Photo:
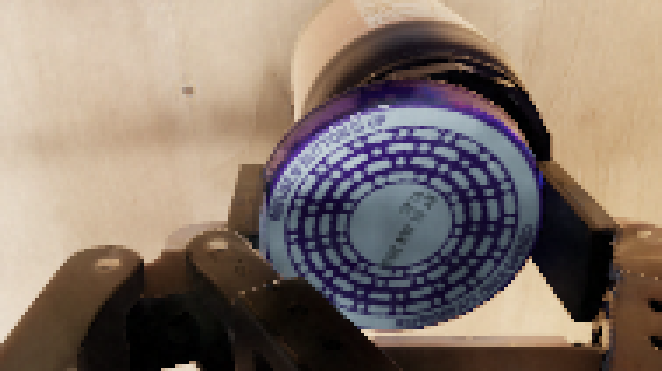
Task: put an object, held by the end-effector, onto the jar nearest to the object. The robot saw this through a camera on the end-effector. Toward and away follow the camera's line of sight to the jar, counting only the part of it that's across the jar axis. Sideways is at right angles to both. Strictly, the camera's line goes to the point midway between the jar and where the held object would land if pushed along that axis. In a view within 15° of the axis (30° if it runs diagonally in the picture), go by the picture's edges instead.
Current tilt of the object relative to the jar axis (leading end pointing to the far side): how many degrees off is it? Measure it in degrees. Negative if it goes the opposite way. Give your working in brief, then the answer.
Leading end at (395, 206)
10 mm back along its center line: (401, 231)
If it were straight, that would be at (402, 226)
The difference has a component of 4.4 px to the far side
At about 3.82 px/mm, that's 4.4 / 3.82 = 1.2 mm
Its tail end leans asin(1.2 / 10) = 7° that way, so its leading end points to the near side
So: -7
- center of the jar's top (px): (438, 182)
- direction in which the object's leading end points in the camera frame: [0.00, -0.52, 0.85]
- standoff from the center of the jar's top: 11.7 mm
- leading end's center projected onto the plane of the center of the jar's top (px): (387, 186)
